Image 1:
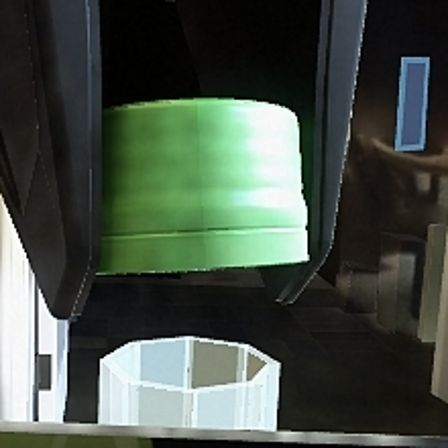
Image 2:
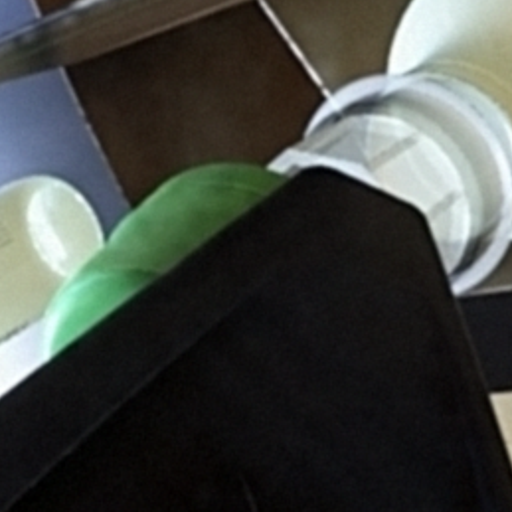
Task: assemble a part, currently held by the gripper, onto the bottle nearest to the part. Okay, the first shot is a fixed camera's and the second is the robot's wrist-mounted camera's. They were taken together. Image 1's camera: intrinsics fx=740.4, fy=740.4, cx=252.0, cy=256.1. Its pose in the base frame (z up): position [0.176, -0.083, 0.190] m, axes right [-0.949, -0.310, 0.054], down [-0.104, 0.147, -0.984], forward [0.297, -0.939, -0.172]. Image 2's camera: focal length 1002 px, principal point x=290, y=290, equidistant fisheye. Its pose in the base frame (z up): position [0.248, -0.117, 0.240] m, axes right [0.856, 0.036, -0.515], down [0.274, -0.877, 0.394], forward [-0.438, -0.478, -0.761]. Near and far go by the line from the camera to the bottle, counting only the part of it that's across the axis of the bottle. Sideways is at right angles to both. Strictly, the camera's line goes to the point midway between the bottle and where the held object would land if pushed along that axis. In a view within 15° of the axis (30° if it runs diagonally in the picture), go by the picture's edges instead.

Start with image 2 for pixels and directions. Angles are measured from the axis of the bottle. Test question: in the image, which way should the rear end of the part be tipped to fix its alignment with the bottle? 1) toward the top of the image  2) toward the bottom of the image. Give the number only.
1
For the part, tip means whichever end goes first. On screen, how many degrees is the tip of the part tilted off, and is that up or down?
11°, up
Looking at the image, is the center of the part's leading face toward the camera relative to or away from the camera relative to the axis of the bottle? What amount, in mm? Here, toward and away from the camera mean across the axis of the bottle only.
toward, 0.2 mm
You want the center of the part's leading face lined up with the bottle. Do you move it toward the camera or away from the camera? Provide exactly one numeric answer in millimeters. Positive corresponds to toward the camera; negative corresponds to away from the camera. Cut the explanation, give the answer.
-0.2
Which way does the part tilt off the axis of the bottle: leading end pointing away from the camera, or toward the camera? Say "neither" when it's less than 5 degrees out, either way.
neither
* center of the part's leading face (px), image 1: x=194, y=266
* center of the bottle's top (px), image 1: x=191, y=361
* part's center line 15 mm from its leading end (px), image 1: x=187, y=133
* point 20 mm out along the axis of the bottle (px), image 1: x=198, y=188
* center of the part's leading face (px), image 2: x=259, y=294
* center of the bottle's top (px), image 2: x=322, y=250
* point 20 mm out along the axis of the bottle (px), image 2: x=201, y=339
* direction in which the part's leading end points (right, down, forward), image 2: [0.39, -0.53, 0.76]
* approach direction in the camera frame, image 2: [0.52, -0.39, 0.76]
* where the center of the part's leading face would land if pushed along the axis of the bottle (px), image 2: x=322, y=248
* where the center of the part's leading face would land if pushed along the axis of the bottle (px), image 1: x=190, y=362
